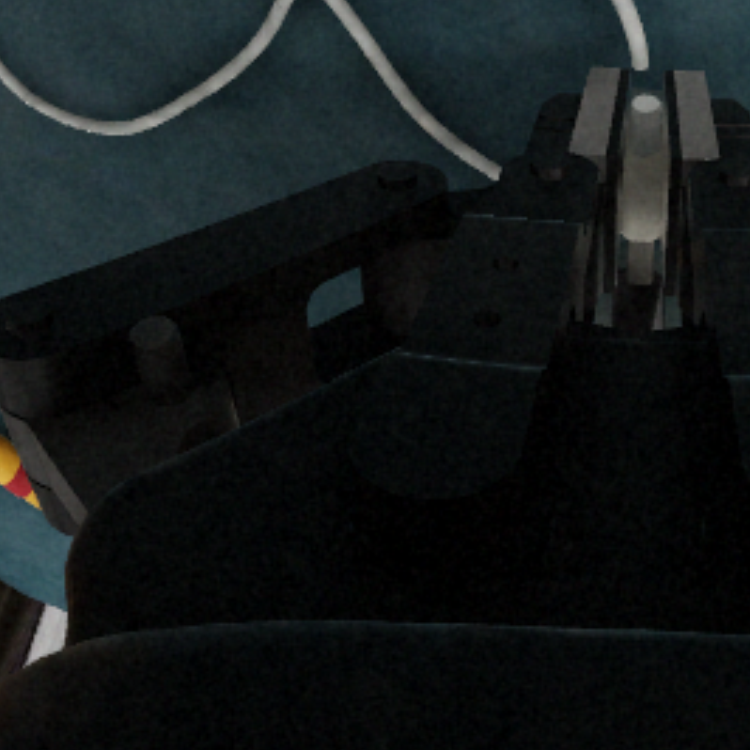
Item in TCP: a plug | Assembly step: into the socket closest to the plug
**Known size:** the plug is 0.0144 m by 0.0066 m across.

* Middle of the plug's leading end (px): (640, 257)
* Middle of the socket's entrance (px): (638, 307)
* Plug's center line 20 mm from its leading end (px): (643, 180)
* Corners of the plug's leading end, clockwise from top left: (629, 231), (654, 232), (652, 284), (626, 283)
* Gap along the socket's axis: 2.4 mm
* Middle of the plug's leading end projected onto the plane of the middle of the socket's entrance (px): (639, 265)
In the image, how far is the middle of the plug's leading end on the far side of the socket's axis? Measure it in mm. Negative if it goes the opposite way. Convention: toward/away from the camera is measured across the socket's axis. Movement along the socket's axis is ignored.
9.5
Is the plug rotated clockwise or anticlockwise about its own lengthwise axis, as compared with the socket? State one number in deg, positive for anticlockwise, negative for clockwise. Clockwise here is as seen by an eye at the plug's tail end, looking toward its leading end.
-1
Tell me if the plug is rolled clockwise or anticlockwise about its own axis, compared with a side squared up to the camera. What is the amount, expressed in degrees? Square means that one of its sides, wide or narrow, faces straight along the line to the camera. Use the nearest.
0 degrees
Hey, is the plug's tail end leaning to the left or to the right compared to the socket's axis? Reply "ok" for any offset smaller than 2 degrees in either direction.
Left
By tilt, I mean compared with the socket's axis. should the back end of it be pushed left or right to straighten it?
right
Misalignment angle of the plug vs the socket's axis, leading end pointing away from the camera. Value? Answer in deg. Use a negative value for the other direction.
1
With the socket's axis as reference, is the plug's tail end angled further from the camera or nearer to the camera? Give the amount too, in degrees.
1 degree nearer
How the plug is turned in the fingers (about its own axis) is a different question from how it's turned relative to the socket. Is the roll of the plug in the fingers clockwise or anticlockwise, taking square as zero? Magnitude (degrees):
0 degrees
